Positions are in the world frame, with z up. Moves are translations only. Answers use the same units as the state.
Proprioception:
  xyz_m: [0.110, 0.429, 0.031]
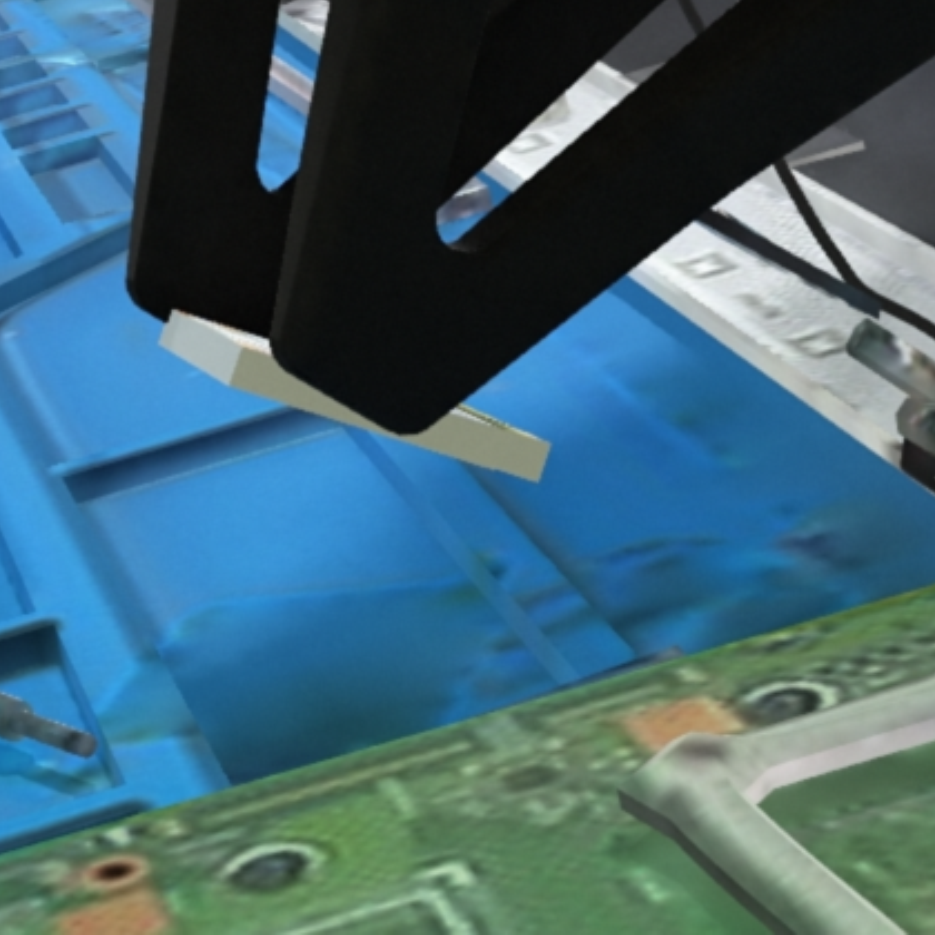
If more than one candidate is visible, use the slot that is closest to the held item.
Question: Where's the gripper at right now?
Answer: [0.110, 0.429, 0.031]
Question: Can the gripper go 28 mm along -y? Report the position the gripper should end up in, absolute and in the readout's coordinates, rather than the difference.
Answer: [0.110, 0.401, 0.031]
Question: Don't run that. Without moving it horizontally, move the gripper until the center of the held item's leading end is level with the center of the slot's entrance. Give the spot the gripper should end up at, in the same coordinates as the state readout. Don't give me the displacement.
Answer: [0.110, 0.429, 0.011]
